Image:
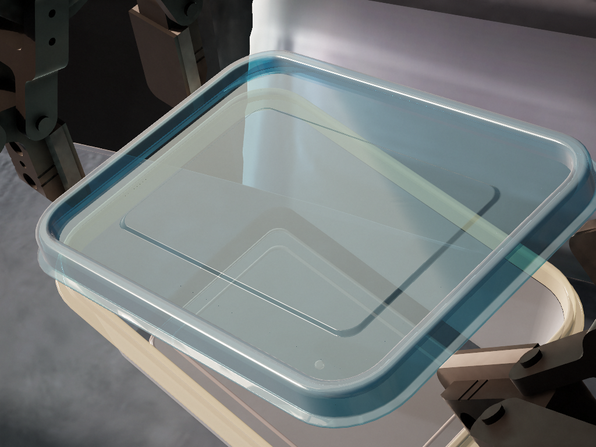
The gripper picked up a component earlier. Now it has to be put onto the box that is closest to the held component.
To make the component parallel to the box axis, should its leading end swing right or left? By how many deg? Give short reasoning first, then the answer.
Leading end at (303, 217)
10 mm back along its center line: (293, 190)
If it were straight, that would be at (301, 196)
The difference has a component of 7.5 px left
At about 3.56 px/mm, that's 7.5 / 3.56 = 2.1 mm
Its upper end leans asin(2.1 / 10) = 12° that way, so its leading end points right
Answer: left, 12°
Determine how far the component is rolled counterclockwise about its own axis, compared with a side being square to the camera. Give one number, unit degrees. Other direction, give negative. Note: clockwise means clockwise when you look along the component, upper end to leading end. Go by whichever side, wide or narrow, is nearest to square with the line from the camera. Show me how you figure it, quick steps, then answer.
Across its leading end, its midline runs from (161, 341) to (429, 107)
Square to the camera, that would run from (120, 286) to (486, 148)
So it's rolled about 32° counterclockwise
Answer: 32
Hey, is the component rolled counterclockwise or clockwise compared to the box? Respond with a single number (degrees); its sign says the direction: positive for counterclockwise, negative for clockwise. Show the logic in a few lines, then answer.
Across its leading end, its midline runs from (161, 341) to (429, 107)
Matched to the box, that would run from (159, 340) to (430, 108)
So it's rolled about 1° counterclockwise
Answer: 1
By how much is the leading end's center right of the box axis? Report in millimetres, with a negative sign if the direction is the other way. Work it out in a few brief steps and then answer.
Leading end at (303, 217), box at (311, 276)
Gap along the axis ≈ 31.0 mm
Pushed straight on, it lands at (309, 278)
Its miss has a component of 2.3 px left
Scale that way ≈ 3.28 px/mm
Offset = 2.3 / 3.28 = 0.7 mm
Answer: -0.7
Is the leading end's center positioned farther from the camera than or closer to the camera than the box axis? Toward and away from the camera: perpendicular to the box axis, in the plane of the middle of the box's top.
closer
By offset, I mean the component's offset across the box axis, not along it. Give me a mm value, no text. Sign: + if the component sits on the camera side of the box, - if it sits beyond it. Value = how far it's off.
0.7
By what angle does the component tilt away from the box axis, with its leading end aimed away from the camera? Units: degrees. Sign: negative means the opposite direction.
-16
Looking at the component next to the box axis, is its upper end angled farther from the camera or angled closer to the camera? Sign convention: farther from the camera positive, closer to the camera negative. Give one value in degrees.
16
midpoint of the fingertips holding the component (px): (543, 326)
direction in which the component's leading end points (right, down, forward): [0.29, 0.75, 0.60]
